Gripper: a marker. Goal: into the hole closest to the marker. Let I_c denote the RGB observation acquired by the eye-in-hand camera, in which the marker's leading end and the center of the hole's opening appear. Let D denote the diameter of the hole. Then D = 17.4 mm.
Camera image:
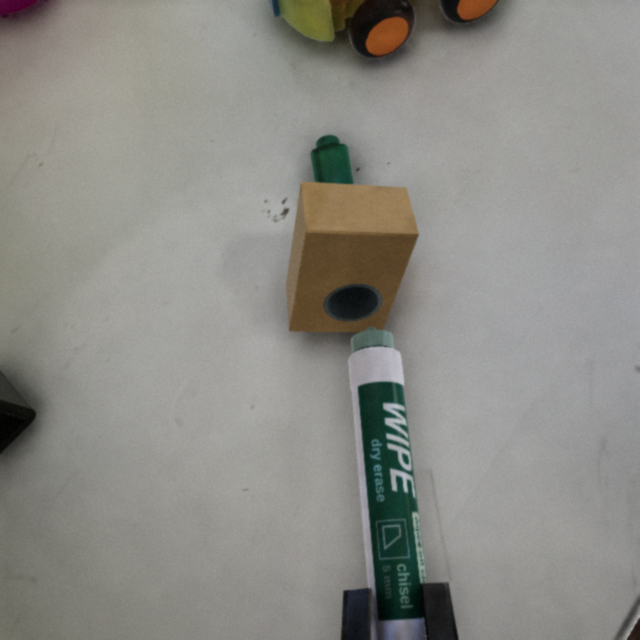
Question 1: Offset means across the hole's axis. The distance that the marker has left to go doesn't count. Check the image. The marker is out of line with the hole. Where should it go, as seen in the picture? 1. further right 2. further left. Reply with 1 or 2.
2
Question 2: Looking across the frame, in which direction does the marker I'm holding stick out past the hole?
To the right.
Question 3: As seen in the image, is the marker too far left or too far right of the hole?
Too far right
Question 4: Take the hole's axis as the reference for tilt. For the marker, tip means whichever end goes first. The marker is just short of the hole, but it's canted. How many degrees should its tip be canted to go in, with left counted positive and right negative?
+4°
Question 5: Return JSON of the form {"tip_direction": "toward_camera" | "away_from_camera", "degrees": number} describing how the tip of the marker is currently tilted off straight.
{"tip_direction": "toward_camera", "degrees": 12}
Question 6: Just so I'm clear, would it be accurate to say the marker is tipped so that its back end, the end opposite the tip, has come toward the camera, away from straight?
No
